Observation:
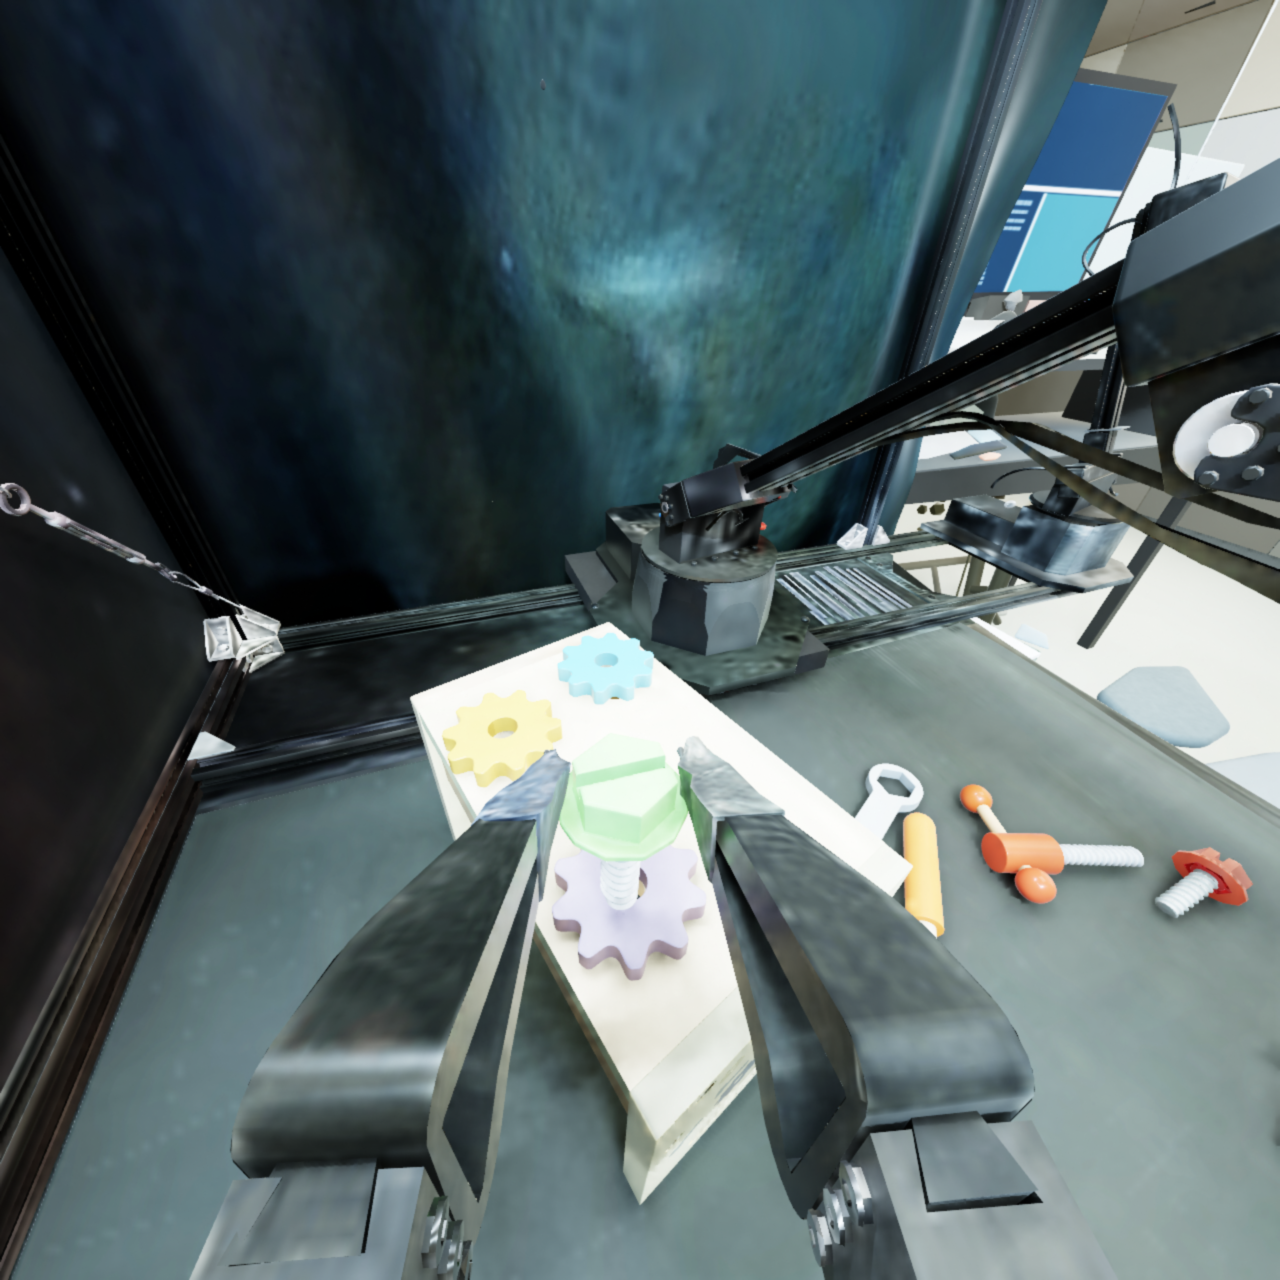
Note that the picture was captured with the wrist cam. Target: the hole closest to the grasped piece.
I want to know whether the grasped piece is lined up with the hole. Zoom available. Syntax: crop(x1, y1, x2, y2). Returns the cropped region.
crop(480, 780, 710, 1010)
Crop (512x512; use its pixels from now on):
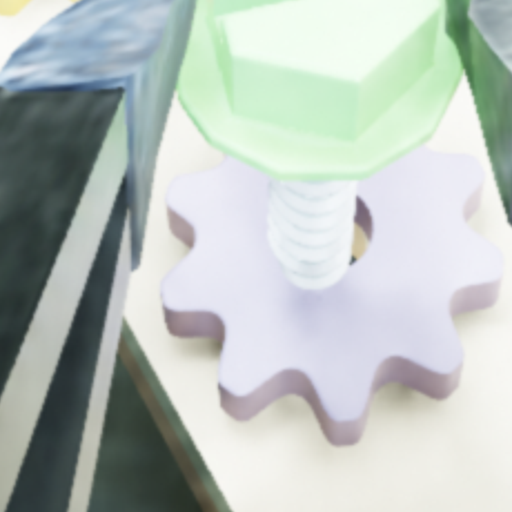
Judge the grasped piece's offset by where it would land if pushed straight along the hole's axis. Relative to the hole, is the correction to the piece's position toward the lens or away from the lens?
Away from the lens
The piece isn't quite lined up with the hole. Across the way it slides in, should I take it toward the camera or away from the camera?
away
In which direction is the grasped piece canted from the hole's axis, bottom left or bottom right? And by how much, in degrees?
Left, 1°
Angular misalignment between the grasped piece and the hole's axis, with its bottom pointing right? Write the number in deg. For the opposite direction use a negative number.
-1
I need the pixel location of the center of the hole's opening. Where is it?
[330, 226]
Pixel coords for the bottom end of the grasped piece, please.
[313, 252]
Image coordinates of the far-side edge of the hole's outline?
[330, 185]
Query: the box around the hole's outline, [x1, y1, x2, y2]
[287, 185, 372, 269]
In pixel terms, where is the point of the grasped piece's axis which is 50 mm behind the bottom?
[324, 33]
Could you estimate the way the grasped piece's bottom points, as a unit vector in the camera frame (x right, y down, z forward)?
[-0.05, 0.81, 0.58]
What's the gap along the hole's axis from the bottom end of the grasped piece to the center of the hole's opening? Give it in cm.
0.91 cm
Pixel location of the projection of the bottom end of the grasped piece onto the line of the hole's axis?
[330, 193]
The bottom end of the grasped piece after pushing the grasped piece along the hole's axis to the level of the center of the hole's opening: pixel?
[313, 284]
